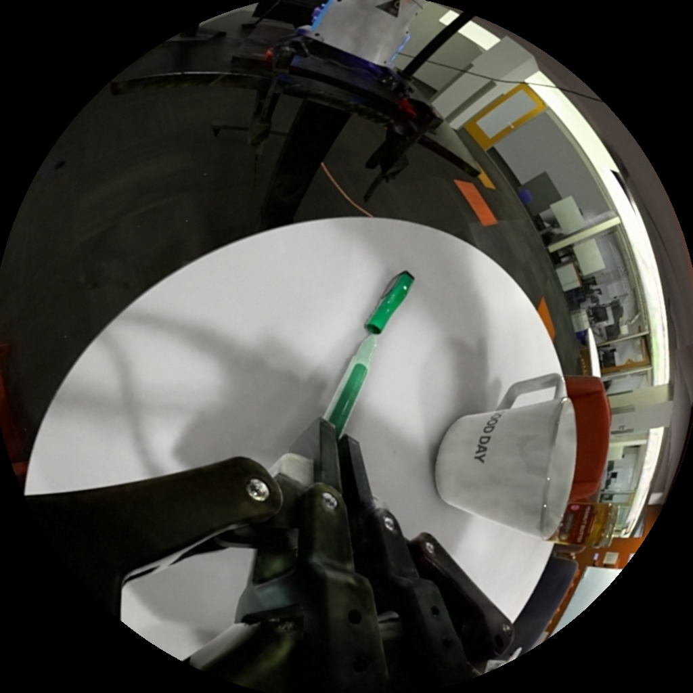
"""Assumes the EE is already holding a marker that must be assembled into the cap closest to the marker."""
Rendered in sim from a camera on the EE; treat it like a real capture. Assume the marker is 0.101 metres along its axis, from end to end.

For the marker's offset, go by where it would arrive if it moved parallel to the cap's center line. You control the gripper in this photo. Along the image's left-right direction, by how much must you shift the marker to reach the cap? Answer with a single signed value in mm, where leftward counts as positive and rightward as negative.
+1.4 mm

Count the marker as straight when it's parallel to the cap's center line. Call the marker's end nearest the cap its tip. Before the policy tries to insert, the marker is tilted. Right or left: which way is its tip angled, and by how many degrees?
Left, 5 degrees

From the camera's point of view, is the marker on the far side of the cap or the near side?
The near side

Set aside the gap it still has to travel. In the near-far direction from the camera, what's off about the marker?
It's too near the camera.

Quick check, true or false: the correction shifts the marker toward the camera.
False

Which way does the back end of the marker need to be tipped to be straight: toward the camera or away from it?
The back end needs to be tipped away from the camera.
